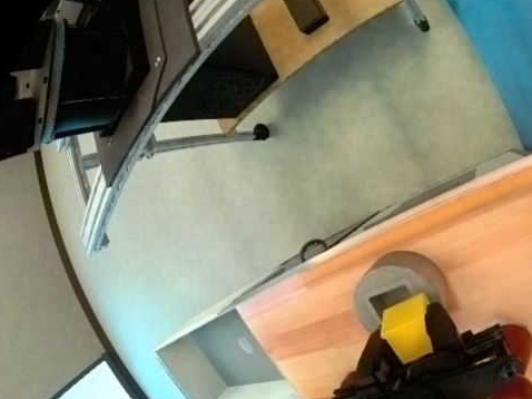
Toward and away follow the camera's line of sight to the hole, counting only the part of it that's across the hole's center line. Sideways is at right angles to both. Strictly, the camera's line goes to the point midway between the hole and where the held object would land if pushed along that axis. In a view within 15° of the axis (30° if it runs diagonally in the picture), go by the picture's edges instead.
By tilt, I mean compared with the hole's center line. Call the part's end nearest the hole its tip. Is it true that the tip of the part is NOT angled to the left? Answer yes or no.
no
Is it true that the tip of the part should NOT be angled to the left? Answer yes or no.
yes
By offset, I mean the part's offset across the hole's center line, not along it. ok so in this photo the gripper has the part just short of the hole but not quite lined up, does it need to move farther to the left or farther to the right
farther to the left
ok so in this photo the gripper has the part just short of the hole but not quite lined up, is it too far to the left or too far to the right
too far to the right
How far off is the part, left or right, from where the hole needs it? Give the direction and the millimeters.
13 mm right
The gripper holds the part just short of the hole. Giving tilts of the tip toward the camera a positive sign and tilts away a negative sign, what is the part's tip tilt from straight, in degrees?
-6°
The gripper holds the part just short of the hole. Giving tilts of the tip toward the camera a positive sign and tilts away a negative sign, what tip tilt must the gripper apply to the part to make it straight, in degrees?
+6°
